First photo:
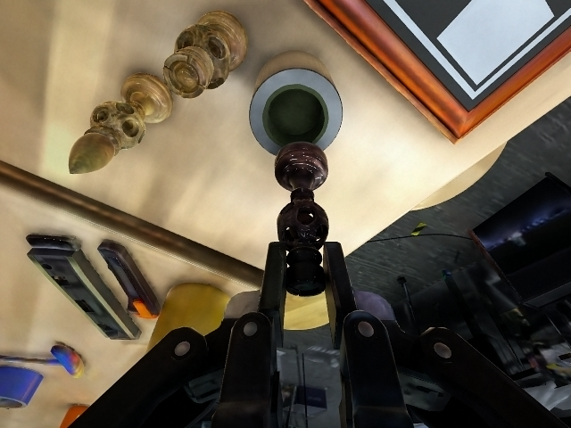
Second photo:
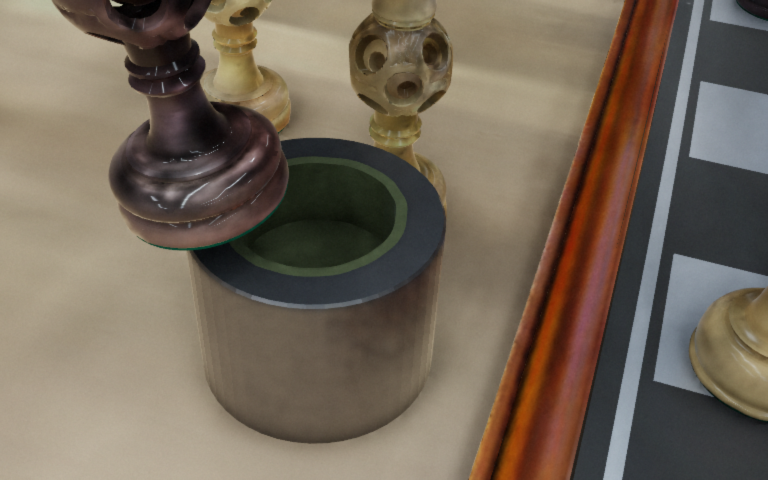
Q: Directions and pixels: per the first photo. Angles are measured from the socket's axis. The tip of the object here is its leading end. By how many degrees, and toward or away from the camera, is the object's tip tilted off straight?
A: 8.4 degrees, toward the camera.

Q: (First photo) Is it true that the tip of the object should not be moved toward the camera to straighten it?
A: Yes

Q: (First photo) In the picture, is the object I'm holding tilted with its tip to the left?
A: No

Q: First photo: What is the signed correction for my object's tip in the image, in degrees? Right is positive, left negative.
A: -1.6°

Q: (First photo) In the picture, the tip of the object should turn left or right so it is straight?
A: left

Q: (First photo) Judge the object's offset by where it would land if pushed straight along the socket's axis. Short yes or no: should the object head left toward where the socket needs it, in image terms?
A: Yes

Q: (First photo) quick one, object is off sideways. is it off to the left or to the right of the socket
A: to the right

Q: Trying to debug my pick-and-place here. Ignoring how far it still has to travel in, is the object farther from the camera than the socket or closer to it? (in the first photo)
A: Farther

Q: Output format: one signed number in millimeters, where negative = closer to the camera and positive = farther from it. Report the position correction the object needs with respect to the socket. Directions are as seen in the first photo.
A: -20.9

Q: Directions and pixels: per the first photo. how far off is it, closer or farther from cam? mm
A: farther, 20.9 mm
